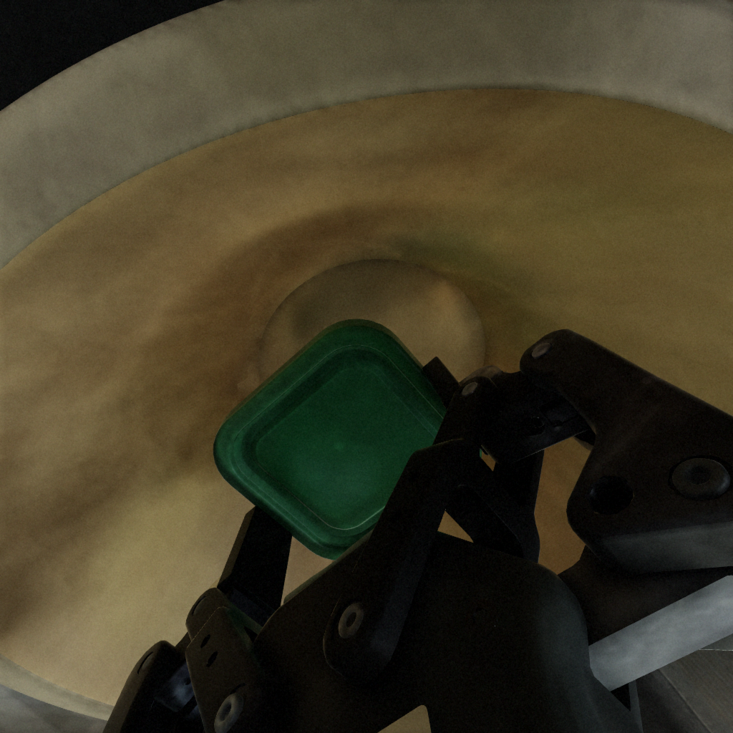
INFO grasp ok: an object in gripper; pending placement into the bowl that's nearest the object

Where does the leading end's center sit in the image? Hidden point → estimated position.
(349, 444)
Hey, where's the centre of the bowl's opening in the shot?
(400, 462)
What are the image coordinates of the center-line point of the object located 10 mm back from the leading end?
(349, 458)
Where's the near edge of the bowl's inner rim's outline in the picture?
(384, 179)
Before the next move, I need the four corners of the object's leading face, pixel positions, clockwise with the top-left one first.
(197, 440), (361, 295), (495, 448), (340, 560)
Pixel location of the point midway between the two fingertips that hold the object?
(351, 440)
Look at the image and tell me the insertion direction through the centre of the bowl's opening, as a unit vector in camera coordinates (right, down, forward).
[-0.06, -0.56, 0.83]
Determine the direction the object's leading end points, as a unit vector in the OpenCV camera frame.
[-0.04, -0.34, 0.94]
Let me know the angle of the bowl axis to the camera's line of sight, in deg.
49°
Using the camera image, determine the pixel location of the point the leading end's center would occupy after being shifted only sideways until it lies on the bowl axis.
(405, 487)
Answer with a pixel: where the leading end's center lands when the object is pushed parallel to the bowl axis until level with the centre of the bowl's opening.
(349, 419)
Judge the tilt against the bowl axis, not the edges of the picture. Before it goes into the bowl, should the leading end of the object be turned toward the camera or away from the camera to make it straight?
toward
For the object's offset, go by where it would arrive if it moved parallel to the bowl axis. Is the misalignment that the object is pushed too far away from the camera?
No
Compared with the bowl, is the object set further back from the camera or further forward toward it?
Further forward
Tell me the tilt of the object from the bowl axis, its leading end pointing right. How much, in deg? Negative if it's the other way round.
-1
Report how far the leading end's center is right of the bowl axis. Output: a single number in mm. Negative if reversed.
-21
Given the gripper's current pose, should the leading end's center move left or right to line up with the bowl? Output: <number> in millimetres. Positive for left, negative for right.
-21
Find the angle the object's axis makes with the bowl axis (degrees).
15°
